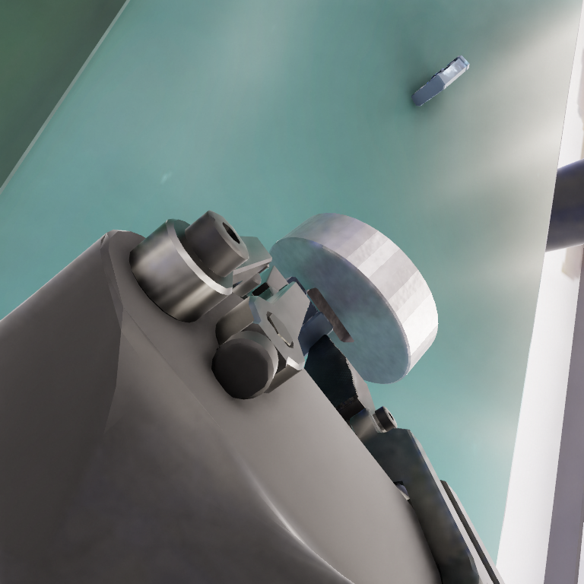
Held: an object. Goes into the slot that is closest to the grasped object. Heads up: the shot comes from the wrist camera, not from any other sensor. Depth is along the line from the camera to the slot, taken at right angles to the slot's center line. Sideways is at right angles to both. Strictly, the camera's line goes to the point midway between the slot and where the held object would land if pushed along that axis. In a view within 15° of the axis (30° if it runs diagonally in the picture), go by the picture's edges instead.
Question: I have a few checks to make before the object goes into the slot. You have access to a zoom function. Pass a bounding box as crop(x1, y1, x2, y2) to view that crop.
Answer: crop(220, 220, 400, 400)
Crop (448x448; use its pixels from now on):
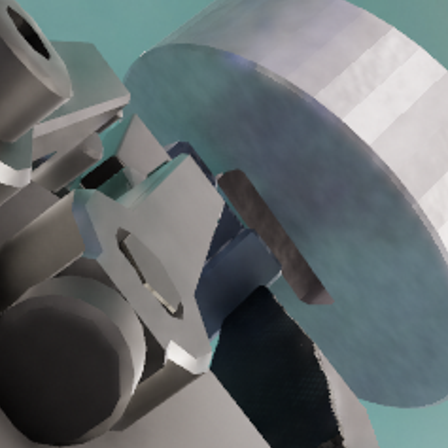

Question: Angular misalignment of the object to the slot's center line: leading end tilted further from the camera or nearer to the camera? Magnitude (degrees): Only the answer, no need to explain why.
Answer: 7 deg nearer

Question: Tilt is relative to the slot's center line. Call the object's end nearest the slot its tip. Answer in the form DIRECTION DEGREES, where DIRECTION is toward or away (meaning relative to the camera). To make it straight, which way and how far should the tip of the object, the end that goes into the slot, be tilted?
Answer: away 7

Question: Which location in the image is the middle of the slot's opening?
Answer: [273, 239]

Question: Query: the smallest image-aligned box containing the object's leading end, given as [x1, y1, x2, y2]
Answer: [166, 136, 288, 270]

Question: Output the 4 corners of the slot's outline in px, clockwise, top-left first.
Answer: [211, 175], [240, 167], [336, 304], [303, 305]

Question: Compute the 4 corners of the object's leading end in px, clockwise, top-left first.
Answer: [166, 142], [186, 136], [288, 270], [264, 269]

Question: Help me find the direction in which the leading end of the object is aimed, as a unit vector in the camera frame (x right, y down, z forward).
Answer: [0.72, -0.62, 0.31]

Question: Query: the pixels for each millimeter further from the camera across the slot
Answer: 2.5

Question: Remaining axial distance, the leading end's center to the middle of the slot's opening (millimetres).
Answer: 4.0 mm

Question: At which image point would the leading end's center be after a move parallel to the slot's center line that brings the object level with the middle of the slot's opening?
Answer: [241, 192]

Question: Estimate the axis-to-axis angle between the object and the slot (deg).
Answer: 7
